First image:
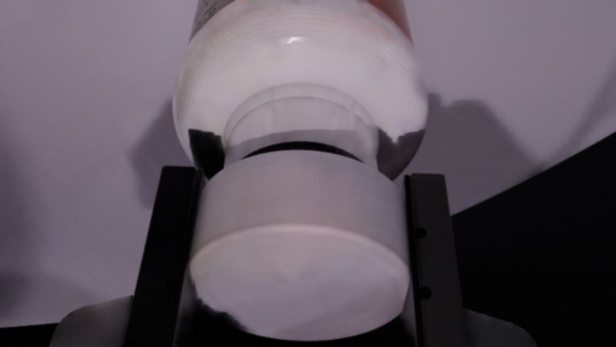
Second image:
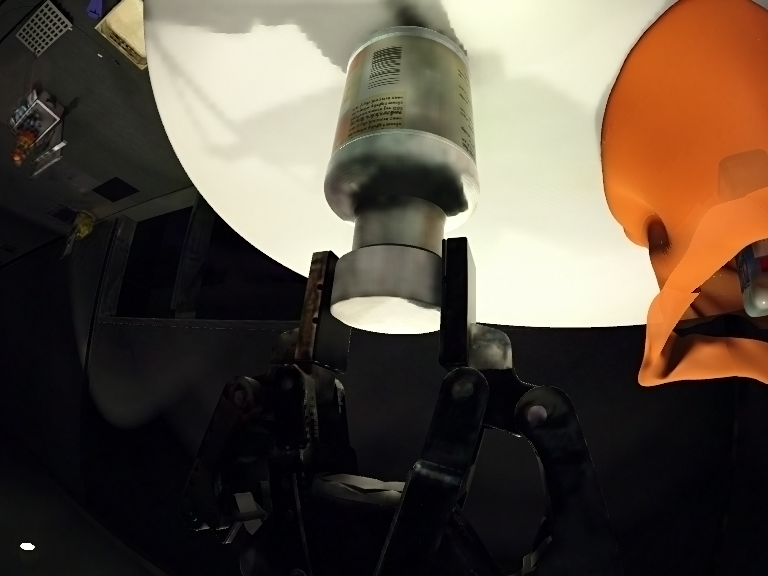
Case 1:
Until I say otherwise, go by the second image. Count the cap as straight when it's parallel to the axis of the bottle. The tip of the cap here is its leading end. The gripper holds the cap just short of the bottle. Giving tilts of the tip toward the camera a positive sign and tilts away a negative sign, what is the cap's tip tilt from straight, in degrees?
-6°

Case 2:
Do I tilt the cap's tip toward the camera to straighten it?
Yes.
